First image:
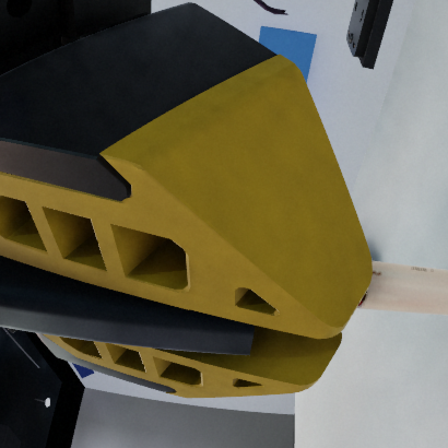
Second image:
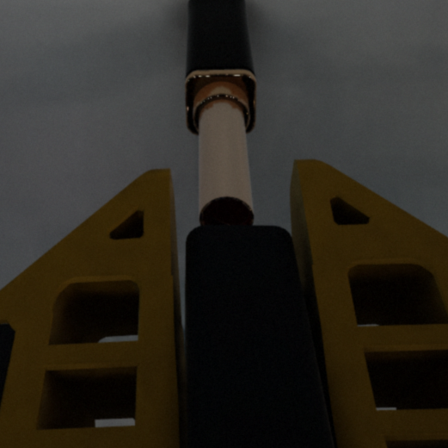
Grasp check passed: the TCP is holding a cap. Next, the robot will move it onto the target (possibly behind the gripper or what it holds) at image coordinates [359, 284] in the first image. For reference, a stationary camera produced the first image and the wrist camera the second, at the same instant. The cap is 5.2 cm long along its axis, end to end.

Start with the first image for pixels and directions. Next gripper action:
Swing the cap's tail end 3° up in the image, pivoting on its leading end. Move the cap 6 mm up in the image and 3 mm farther from the camera. Then guide it straight on.

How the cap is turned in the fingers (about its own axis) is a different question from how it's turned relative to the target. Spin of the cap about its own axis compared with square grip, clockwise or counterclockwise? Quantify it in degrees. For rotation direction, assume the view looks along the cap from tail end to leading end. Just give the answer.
4° clockwise
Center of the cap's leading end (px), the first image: (252, 305)
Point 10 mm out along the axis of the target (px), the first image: (307, 278)
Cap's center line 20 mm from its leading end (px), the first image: (138, 296)
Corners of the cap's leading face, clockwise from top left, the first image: (257, 245), (255, 325), (248, 360), (251, 289)
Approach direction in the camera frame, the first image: [0.99, 0.12, 0.09]
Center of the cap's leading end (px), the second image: (237, 268)
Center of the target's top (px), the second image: (226, 218)
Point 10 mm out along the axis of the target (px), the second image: (228, 258)
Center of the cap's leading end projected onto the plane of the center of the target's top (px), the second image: (232, 188)
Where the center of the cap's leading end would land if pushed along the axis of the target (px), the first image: (360, 315)

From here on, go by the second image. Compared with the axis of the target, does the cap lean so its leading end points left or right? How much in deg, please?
1° left
